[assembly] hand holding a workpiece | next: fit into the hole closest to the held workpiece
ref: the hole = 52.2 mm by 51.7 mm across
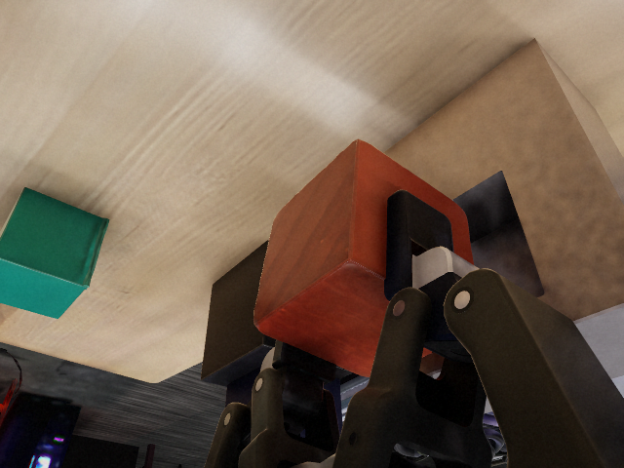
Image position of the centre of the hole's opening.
[455, 260]

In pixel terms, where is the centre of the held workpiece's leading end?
[418, 295]

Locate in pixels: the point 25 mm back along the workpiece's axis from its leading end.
[365, 266]

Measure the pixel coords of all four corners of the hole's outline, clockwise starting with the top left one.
[393, 235], [501, 169], [546, 294], [409, 350]

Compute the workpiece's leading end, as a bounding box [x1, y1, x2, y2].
[370, 209, 485, 380]

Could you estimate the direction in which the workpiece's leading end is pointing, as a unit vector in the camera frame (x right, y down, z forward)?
[0.80, 0.45, 0.40]

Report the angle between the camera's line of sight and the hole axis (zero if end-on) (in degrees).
42

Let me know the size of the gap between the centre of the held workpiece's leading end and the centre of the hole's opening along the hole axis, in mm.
7.1

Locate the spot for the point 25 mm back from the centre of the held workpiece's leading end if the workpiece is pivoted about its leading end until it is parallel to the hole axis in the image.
[370, 271]

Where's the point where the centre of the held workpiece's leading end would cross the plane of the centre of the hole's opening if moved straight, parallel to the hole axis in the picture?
[431, 301]

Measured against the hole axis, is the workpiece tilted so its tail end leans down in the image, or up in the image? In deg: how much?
2° up

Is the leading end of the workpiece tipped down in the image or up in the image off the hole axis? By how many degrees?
2° down

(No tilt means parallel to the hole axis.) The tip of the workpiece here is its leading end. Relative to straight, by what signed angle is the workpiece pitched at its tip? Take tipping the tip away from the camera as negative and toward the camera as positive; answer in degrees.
+9°

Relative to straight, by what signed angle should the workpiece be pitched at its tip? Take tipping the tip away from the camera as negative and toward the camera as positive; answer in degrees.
-9°

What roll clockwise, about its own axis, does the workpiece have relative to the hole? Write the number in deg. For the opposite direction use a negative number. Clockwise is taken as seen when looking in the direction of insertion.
1

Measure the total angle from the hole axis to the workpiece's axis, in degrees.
9
